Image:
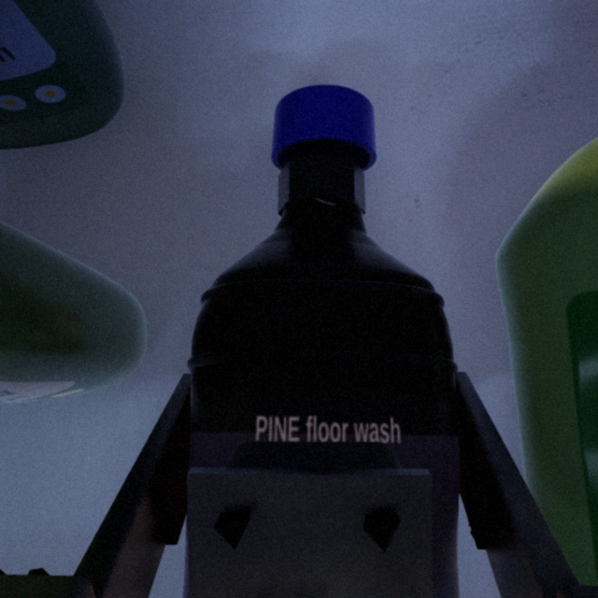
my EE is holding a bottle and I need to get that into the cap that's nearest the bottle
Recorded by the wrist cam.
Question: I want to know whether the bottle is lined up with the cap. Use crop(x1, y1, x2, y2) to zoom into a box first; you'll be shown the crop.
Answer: crop(170, 90, 520, 440)
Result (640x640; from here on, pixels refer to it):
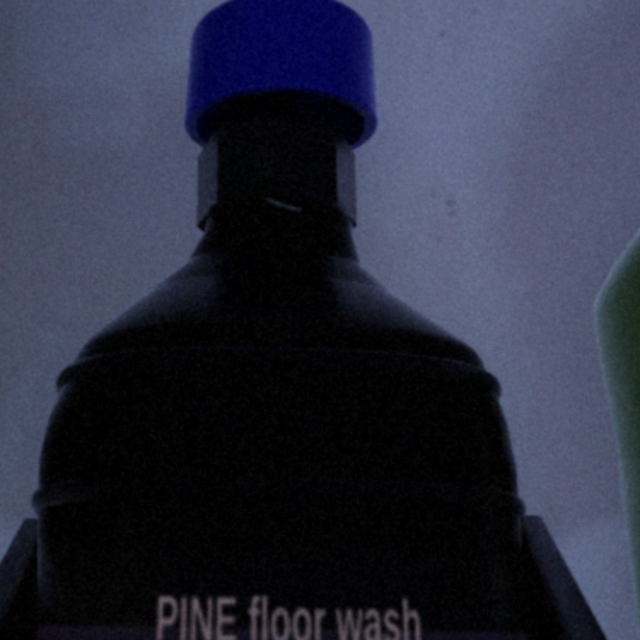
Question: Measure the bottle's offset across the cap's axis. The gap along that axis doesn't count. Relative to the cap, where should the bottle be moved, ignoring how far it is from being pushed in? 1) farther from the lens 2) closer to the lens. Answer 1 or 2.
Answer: 2
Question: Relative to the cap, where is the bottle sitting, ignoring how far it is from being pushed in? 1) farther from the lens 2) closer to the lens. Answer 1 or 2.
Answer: 1
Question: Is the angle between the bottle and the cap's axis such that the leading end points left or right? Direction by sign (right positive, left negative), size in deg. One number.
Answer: -0.4
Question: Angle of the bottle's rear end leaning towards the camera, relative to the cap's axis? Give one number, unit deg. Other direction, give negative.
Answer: 7.5
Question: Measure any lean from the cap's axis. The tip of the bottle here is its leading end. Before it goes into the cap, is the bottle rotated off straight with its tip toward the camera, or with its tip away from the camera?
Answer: It's rotated with its tip away from the camera.
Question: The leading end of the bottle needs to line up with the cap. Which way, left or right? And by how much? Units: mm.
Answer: Right, 0.6 mm
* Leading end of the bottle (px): (276, 154)
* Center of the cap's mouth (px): (280, 129)
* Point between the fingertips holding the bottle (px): (279, 575)
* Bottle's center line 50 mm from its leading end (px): (275, 434)
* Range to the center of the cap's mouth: 16.6 cm
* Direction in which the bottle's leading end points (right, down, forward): [0.01, -0.96, 0.27]
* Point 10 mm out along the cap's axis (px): (279, 185)
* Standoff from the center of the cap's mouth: 2.4 mm
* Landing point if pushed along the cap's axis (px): (276, 141)
